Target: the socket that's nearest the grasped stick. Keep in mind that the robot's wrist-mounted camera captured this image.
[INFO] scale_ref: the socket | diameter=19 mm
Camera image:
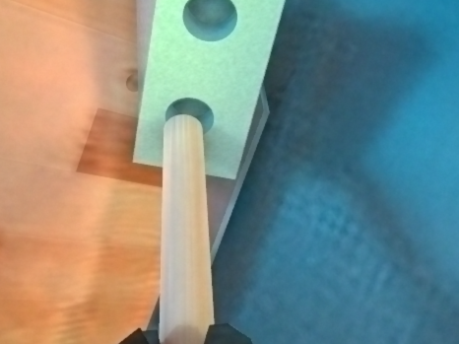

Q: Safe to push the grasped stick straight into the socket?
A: Not yet. Swing the grasped stick's back end 5° left and 4° closer to the camera, pivoting on its leading end. Move the grasped stick 1.9 mm right and 4.3 mm closer to the camera. Then guide it straight in.
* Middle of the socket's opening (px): (189, 118)
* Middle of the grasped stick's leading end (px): (183, 129)
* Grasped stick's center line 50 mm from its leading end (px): (183, 228)
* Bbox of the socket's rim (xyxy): [165, 97, 213, 137]
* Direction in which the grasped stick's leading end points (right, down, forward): [-0.06, -0.62, 0.78]
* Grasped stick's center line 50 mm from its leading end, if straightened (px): (169, 220)
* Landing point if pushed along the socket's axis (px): (183, 126)
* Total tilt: 6°
